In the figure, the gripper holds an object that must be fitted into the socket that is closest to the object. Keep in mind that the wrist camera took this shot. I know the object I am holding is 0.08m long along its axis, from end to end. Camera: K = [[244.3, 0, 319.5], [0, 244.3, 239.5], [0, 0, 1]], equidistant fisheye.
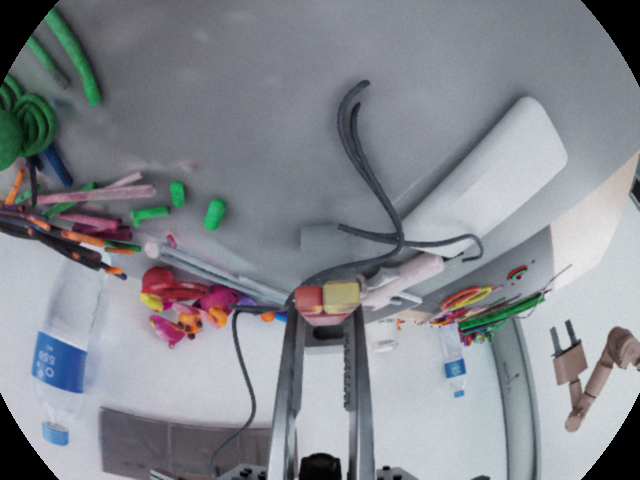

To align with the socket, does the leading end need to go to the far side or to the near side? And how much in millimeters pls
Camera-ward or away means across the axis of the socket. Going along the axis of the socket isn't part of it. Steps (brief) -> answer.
Leading end at (325, 317), socket at (331, 328)
Gap along the axis ≈ 2.7 mm
Pushed straight in, it lands at (325, 318)
Its miss has a component of 9.9 px to the far side
Scale that way ≈ 1.52 px/mm
Offset = 9.9 / 1.52 = 6.5 mm
So: 6.5 mm to the near side
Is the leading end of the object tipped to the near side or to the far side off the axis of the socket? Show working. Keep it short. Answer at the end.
Leading end at (325, 317)
50 mm back along its center line: (325, 307)
If it were straight, that would be at (327, 283)
The difference has a component of 22.9 px to the near side
At about 2.16 px/mm, that's 22.9 / 2.16 = 10.6 mm
Its rear end leans asin(10.6 / 50) = 12° that way, so its leading end points to the far side
So: Far side
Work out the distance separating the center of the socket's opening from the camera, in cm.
15.4 cm
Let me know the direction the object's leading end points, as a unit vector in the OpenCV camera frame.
[0.02, 0.39, 0.92]
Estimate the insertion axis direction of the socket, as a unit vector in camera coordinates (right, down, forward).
[0.00, 0.57, 0.82]
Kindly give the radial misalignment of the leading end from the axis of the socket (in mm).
7.8
